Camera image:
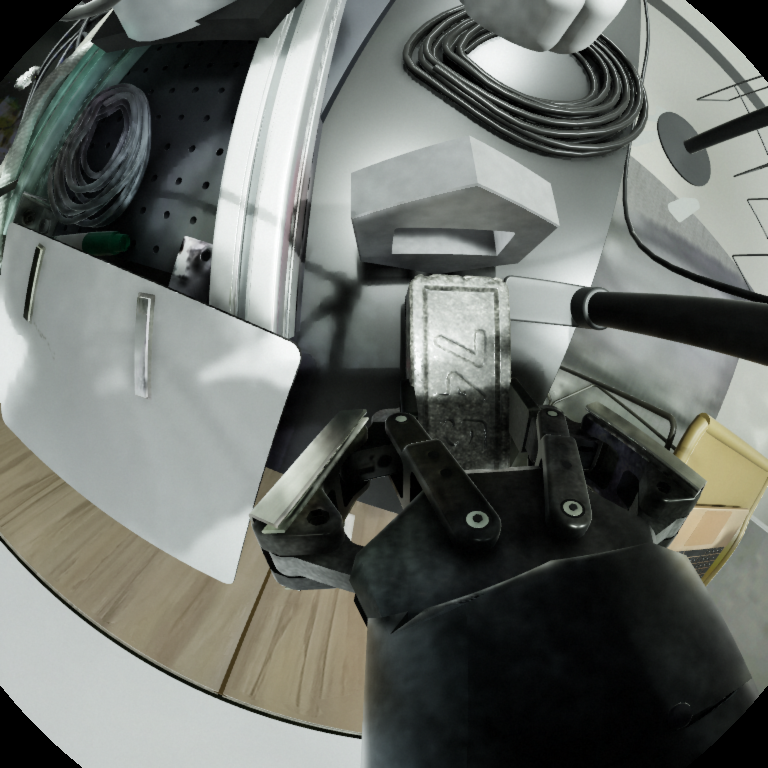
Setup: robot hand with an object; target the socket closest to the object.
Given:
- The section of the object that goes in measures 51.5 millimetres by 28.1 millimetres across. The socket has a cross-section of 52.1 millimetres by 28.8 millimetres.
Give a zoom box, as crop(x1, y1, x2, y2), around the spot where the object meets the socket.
crop(300, 200, 610, 510)
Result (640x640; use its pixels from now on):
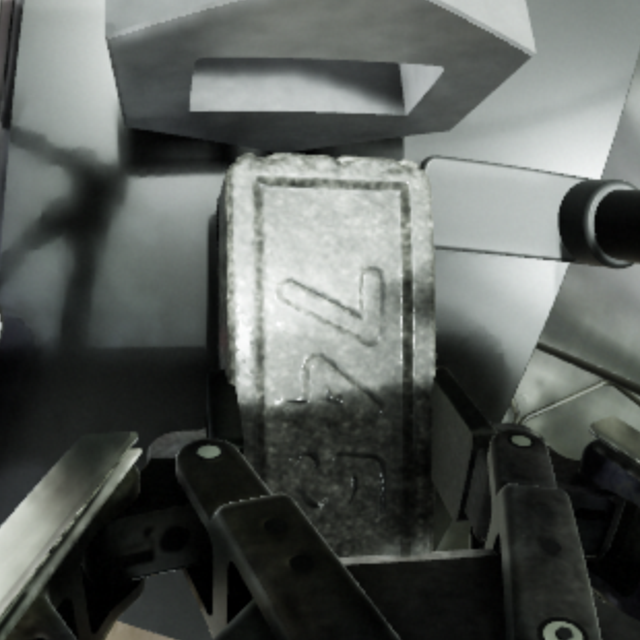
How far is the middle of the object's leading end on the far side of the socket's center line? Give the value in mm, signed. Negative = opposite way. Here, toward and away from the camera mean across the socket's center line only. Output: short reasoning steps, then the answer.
Leading end at (318, 165), socket at (312, 87)
Gap along the axis ≈ 8.3 mm
Pushed straight in, it lands at (316, 135)
Its miss has a component of 47.5 px away from the camera
Scale that way ≈ 1.5 px/mm
Offset = 47.5 / 1.5 = 31.7 mm
Answer: 31.7
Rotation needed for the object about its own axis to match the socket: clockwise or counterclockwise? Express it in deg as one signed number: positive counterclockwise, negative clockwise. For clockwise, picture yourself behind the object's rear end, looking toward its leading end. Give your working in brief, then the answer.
Across its leading end, its midline runs from (232, 164) to (400, 168)
Matched to the socket, that would run from (232, 164) to (400, 168)
So it's rolled about 0°
Answer: 0
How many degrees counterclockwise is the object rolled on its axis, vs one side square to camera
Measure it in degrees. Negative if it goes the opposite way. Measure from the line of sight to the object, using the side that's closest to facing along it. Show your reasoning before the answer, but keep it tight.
Across its leading end, its midline runs from (232, 164) to (400, 168)
Square to the camera, that would run from (232, 169) to (403, 163)
So it's rolled about 12° clockwise
Answer: -12
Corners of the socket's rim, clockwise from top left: (191, 57), (449, 67), (406, 115), (189, 111)
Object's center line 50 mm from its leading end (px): (325, 362)
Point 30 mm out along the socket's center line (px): (321, 222)
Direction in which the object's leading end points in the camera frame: [-0.02, -1.00, -0.02]
